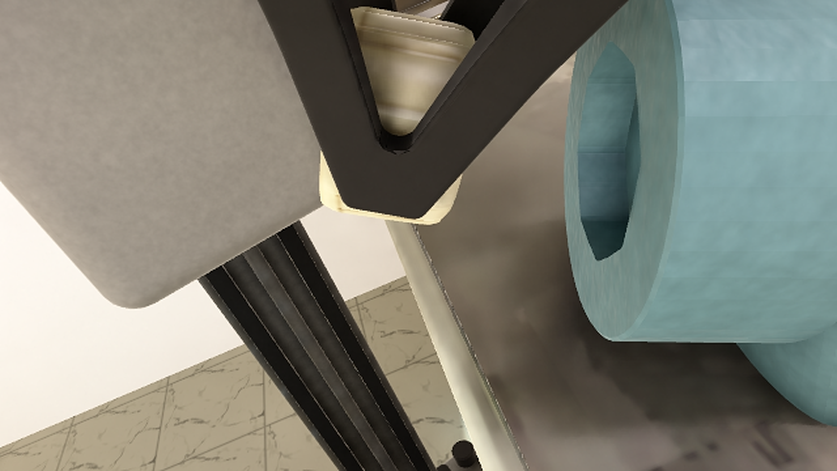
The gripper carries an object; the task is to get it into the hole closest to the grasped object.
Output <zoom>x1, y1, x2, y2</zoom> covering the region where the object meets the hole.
<zoom>230, 0, 650, 420</zoom>
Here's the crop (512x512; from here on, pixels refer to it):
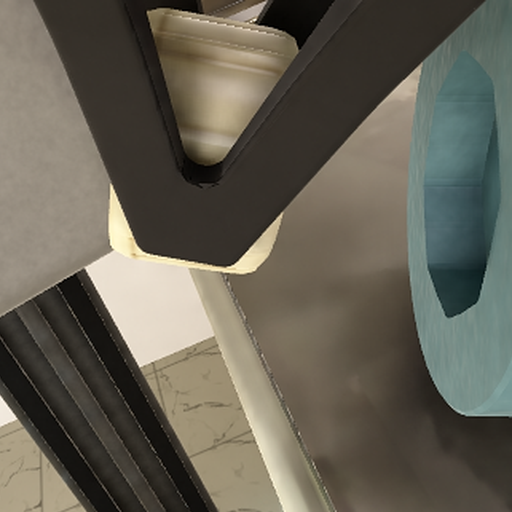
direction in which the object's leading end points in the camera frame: [0.99, 0.15, 0.08]
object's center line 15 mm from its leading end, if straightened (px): (189, 159)
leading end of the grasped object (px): (281, 159)
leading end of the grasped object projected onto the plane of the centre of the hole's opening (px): (455, 159)
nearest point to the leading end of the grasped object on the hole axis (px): (280, 189)
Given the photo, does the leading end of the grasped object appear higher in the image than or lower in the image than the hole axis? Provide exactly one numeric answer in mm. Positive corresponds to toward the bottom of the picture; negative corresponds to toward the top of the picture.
-4.8
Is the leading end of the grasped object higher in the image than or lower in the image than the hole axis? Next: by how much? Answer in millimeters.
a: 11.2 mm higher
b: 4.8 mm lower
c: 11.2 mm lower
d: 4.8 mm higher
d
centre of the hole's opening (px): (454, 188)
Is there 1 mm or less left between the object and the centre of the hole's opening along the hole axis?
no
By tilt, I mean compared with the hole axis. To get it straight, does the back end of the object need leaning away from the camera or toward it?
Away from the camera
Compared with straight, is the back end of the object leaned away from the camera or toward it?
Toward the camera
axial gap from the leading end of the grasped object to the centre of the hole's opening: 28.3 mm
